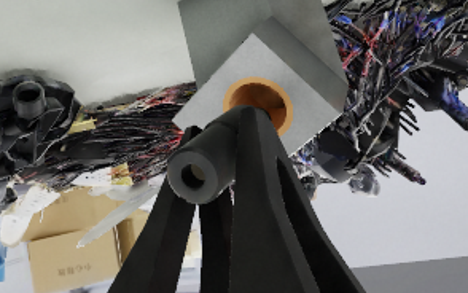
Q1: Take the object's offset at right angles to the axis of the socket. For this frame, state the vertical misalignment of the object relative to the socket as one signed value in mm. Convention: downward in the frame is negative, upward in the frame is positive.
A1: -1.2 mm
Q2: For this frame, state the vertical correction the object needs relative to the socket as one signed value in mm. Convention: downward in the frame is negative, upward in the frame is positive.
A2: +1.2 mm
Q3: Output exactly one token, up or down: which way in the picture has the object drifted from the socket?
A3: down
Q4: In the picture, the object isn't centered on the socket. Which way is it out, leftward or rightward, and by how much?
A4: Rightward, 2.3 mm
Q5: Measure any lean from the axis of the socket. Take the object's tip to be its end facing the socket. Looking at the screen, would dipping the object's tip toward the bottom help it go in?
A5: No
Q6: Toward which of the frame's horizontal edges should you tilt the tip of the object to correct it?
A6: Toward the top edge
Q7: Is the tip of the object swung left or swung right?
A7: It's swung right.
